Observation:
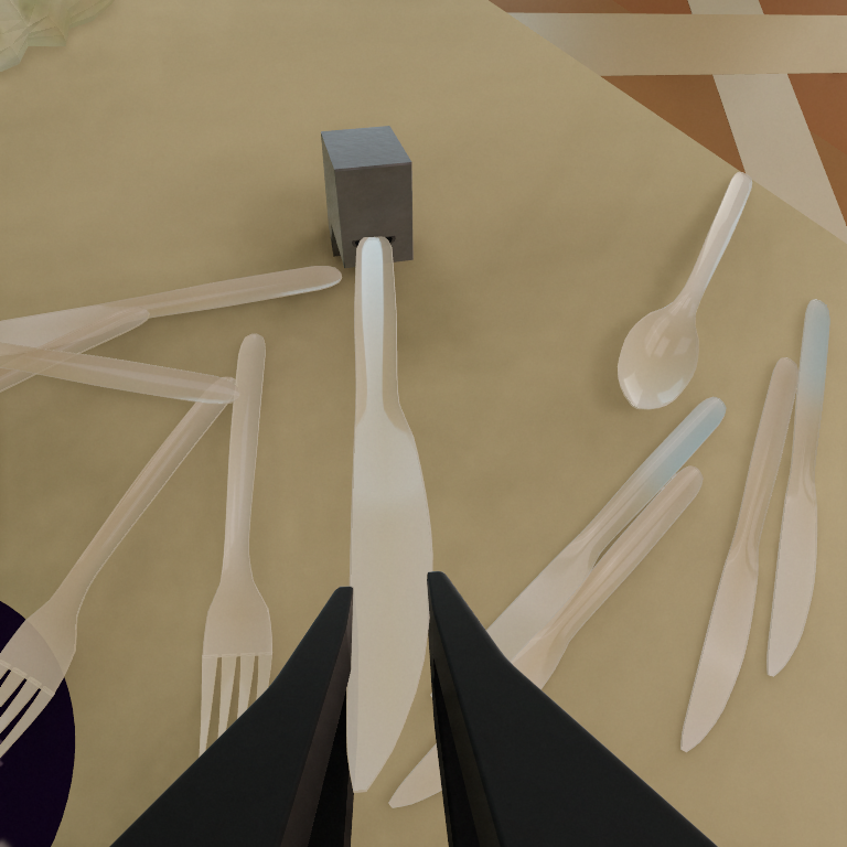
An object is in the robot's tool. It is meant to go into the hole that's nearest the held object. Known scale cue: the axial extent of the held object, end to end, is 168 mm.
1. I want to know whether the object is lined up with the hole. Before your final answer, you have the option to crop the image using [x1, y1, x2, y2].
[320, 200, 450, 330]
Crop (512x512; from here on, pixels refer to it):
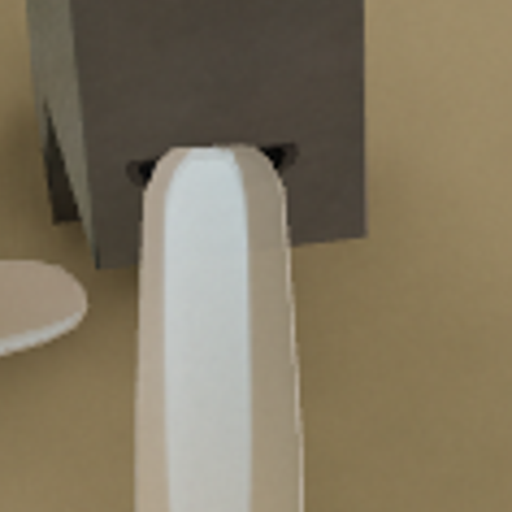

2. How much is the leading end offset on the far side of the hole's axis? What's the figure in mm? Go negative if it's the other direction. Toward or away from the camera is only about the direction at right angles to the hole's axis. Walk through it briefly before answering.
Leading end at (213, 148), hole at (213, 175)
Gap along the axis ≈ 1.1 mm
Pushed straight in, it lands at (210, 143)
Its miss has a component of 30.8 px toward the camera
Scale that way ≈ 10.47 px/mm
Offset = 30.8 / 10.47 = 2.9 mm
=> -2.9

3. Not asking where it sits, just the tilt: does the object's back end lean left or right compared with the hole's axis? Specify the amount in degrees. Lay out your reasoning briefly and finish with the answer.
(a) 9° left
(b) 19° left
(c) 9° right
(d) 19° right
Leading end at (213, 148)
30 mm back along its center line: (220, 328)
If it were straight, that would be at (282, 323)
The difference has a component of 59.9 px left
At about 12.76 px/mm, that's 59.9 / 12.76 = 4.7 mm
Its back end leans asin(4.7 / 30) = 9° that way, so its leading end points right
=> a

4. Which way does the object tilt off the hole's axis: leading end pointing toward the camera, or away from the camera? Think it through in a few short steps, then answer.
Leading end at (213, 148)
30 mm back along its center line: (220, 328)
If it were straight, that would be at (282, 323)
The difference has a component of 16.4 px toward the camera
At about 11.12 px/mm, that's 16.4 / 11.12 = 1.5 mm
Its back end leans asin(1.5 / 30) = 3° that way, so its leading end points away from the camera
=> away

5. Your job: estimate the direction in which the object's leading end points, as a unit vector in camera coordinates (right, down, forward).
[-0.08, -0.69, 0.72]
